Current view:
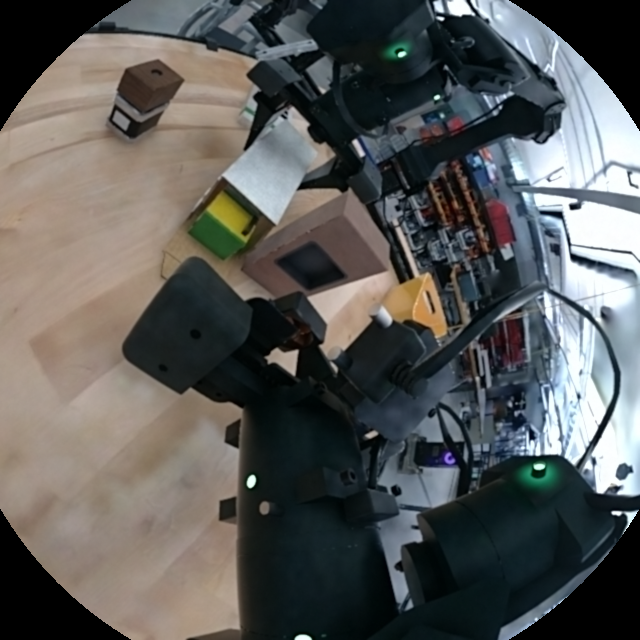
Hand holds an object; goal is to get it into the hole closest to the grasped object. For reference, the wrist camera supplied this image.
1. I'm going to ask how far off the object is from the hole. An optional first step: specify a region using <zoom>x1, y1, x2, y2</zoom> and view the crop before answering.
<zoom>230, 230, 380, 380</zoom>
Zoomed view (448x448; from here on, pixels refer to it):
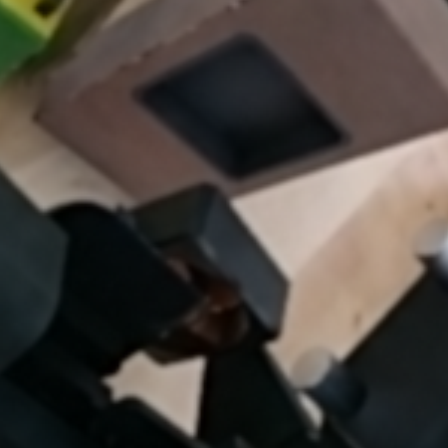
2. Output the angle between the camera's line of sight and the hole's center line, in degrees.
50°
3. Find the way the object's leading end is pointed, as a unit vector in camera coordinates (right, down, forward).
[0.16, -0.73, 0.67]
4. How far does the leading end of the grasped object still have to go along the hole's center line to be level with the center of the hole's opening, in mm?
38.1 mm
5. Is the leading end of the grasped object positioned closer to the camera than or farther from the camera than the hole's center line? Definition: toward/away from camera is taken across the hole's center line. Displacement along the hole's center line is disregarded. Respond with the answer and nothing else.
farther
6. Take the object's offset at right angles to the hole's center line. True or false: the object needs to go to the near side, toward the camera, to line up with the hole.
True
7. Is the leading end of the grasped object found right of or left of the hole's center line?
left
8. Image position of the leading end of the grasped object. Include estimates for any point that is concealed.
(191, 253)
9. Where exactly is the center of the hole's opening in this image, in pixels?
(240, 116)
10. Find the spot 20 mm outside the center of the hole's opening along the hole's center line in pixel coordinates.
(223, 171)
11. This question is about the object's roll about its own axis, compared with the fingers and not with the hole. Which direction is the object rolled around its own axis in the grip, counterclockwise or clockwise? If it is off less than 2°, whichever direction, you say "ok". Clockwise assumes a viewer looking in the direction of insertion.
clockwise
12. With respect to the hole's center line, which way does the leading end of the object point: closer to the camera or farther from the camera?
farther
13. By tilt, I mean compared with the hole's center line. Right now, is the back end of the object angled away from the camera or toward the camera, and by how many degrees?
Toward the camera, 12 degrees
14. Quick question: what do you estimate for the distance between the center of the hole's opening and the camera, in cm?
21.5 cm
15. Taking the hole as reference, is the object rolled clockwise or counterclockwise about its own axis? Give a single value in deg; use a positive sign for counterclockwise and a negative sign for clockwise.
-7
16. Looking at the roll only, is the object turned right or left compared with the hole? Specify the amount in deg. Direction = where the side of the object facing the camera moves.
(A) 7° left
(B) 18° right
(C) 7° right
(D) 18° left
C
